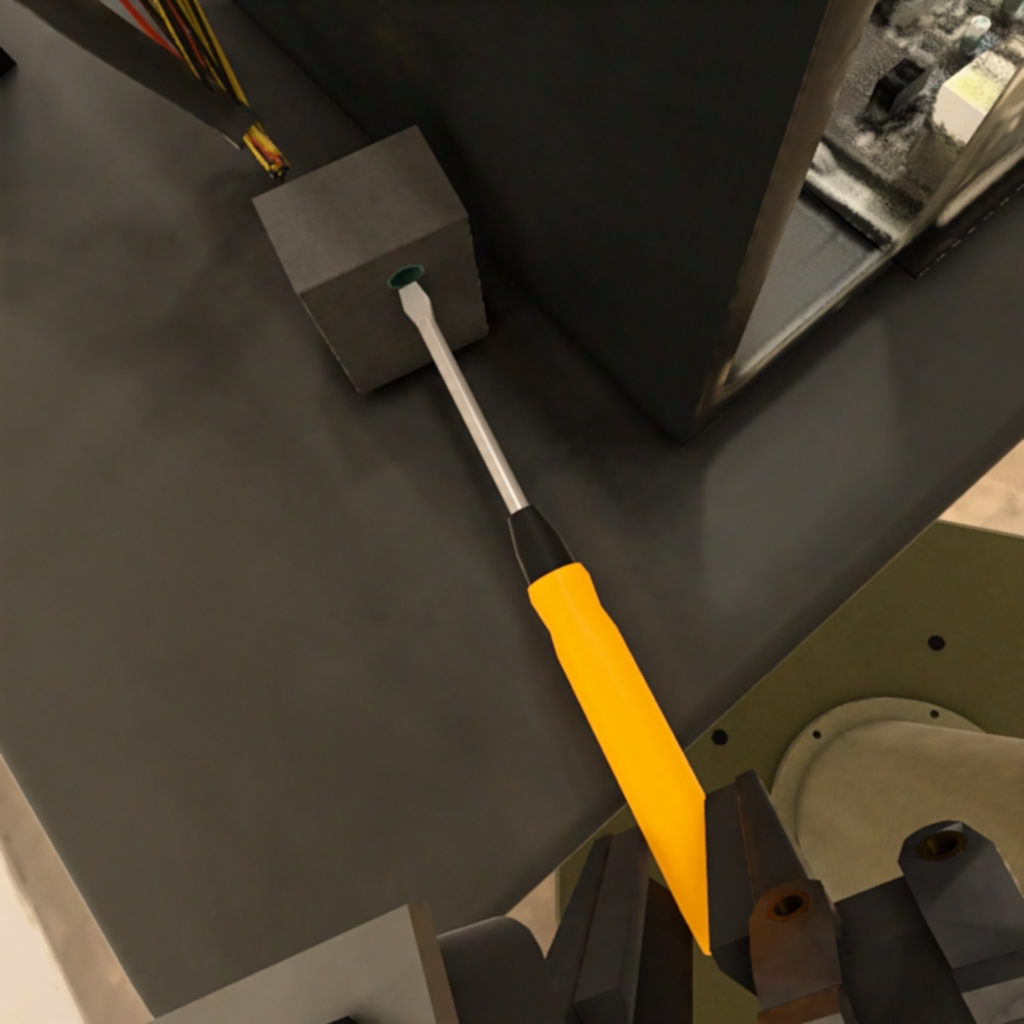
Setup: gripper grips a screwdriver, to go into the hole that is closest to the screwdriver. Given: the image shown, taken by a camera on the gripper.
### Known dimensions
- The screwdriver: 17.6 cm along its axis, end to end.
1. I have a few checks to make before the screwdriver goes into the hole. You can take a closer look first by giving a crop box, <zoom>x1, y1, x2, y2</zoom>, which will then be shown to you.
<zoom>340, 240, 490, 390</zoom>
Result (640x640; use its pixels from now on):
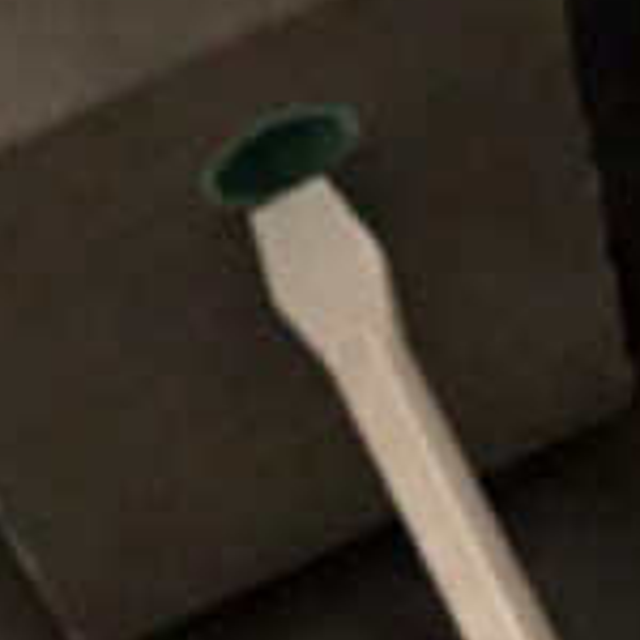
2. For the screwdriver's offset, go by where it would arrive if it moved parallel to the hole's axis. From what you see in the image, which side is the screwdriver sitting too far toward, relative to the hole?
The left
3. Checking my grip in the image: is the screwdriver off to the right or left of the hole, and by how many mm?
Left, 0.9 mm
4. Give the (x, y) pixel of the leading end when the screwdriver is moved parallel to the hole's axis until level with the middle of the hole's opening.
[276, 175]
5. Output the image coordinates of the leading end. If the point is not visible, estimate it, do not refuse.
[288, 198]
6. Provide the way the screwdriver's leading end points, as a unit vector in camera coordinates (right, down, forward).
[-0.43, -0.86, 0.29]
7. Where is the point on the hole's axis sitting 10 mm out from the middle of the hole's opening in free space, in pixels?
[345, 276]
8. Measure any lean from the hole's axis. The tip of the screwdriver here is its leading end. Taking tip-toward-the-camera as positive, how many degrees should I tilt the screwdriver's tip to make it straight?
2 degrees
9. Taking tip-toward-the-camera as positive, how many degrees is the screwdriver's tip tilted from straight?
-2 degrees
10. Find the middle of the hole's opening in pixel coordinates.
[281, 155]
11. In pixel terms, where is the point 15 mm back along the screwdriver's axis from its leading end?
[379, 379]
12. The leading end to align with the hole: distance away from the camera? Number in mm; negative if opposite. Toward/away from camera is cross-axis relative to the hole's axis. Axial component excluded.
-1.6
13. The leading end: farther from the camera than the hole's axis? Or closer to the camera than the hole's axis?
farther
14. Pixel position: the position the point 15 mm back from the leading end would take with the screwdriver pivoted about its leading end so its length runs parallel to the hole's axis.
[384, 380]
